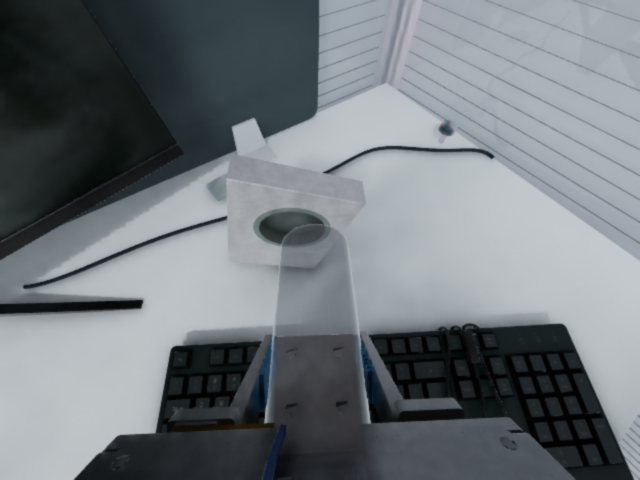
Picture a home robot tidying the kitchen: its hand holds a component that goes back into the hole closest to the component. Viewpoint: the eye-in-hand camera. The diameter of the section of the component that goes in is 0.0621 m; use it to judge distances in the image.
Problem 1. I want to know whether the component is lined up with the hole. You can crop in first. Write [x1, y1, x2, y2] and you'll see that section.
[200, 160, 410, 370]
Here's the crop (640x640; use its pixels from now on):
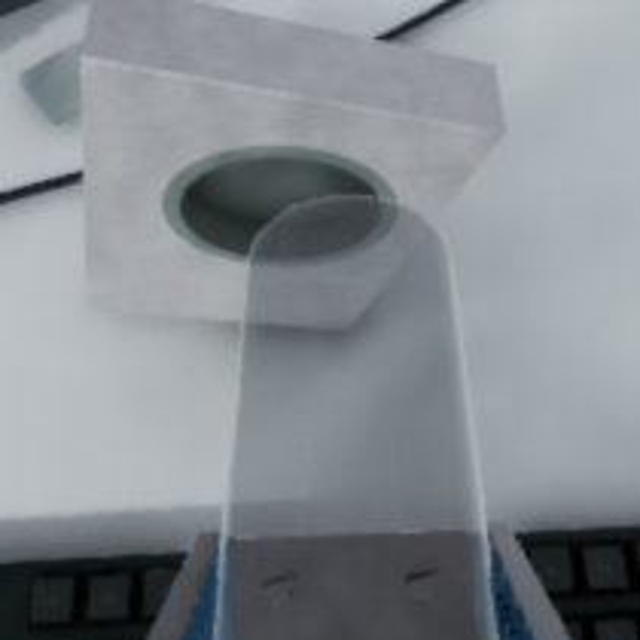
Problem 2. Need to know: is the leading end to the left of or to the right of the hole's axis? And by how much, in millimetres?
Right, 21.3 mm
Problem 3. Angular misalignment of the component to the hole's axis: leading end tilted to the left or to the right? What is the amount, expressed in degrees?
Right, 1°
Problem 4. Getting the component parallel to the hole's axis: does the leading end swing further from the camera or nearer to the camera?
Nearer
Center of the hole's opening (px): x=282, y=214
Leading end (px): x=350, y=252
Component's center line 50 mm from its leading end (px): x=352, y=401
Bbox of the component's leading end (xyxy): [257, 191, 442, 302]
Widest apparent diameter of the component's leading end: 185 px
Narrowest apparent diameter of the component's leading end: 111 px
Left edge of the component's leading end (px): x=257, y=251
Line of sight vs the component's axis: 53°
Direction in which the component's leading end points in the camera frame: [-0.02, -0.80, 0.61]
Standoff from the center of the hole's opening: 14.0 mm
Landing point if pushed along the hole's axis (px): x=349, y=214
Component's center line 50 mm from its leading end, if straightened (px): x=355, y=411
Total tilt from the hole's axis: 9°
